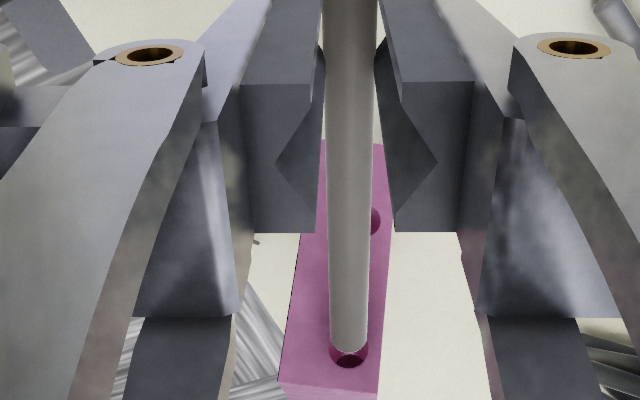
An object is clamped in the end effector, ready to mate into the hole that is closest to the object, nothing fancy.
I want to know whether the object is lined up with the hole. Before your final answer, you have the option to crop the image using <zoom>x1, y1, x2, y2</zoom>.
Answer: <zoom>240, 220, 420, 400</zoom>
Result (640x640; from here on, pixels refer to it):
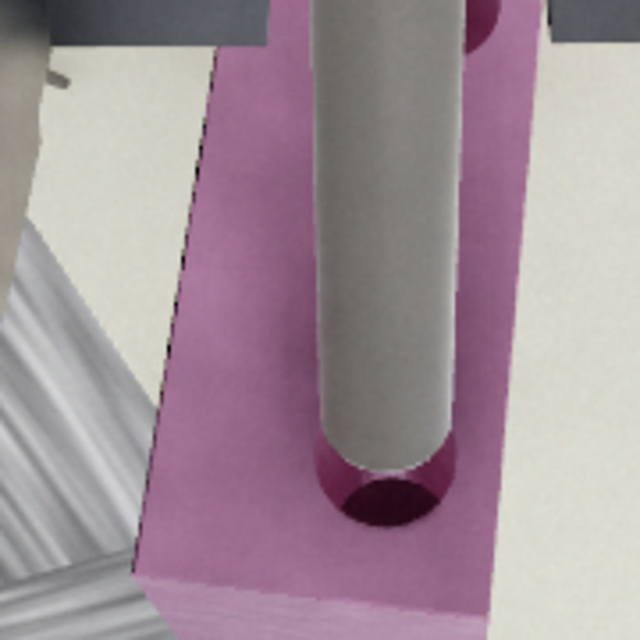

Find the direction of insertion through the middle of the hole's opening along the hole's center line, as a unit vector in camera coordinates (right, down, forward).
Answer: [0.06, 0.45, 0.89]

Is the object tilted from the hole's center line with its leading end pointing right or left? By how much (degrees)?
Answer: left, 1.7°

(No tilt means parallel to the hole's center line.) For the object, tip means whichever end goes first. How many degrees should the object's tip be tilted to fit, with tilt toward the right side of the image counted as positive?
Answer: 1.7°

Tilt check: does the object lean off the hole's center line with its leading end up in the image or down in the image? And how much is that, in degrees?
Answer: down, 26.1°

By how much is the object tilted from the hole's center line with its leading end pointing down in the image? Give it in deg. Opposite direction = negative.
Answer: 26.1

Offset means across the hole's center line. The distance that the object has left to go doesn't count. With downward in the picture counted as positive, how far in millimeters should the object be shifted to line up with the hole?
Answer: +1 mm

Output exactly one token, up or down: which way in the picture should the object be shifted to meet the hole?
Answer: down

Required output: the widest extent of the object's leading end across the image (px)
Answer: 129 px

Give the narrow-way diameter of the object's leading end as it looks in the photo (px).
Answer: 102 px

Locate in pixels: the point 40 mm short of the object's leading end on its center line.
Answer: (386, 71)

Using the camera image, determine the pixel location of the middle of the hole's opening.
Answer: (385, 454)

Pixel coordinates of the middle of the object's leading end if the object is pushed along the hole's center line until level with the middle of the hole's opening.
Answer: (387, 446)

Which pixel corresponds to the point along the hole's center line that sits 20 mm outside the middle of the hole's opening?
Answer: (380, 397)

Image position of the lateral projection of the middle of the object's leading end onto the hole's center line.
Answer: (383, 436)

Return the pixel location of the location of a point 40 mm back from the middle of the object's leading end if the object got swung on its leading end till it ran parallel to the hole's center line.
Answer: (373, 290)

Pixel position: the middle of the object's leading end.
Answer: (385, 429)

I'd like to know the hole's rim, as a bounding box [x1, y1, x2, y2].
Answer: [313, 382, 457, 527]

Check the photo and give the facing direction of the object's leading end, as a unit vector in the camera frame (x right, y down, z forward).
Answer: [0.03, 0.80, 0.61]

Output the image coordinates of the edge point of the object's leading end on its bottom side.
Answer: (387, 481)

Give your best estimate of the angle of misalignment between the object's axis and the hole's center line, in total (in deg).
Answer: 26.2°
